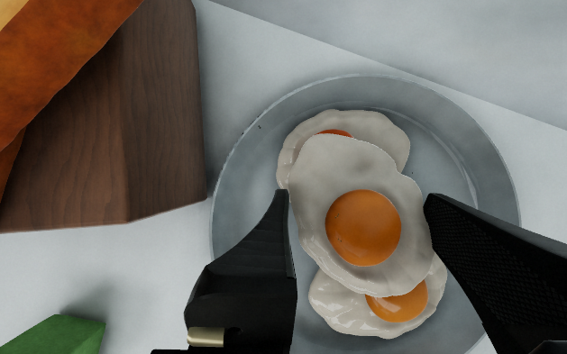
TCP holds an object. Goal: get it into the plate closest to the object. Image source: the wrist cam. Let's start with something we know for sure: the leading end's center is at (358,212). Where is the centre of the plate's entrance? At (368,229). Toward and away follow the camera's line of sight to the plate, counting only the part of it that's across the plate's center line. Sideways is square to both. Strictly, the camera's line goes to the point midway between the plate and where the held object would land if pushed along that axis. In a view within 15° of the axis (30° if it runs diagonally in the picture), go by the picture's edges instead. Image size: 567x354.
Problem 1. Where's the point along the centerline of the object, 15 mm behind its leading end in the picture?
(371,214)
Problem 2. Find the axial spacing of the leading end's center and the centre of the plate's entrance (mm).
5.0 mm
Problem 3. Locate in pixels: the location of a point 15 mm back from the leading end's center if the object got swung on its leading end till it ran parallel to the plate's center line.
(370,217)
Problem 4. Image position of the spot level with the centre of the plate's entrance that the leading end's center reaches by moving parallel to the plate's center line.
(354,211)
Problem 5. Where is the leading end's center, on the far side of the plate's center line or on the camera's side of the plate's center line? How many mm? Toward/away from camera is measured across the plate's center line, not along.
camera's side, 11.4 mm
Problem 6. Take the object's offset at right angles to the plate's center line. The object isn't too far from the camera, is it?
No, it isn't.
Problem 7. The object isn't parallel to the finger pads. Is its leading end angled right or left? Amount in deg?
left, 2°
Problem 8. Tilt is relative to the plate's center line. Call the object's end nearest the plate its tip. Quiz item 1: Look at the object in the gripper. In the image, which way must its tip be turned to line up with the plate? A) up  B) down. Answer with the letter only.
A
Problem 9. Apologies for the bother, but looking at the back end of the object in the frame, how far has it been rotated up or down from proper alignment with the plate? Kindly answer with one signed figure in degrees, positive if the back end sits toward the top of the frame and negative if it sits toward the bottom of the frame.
+6°
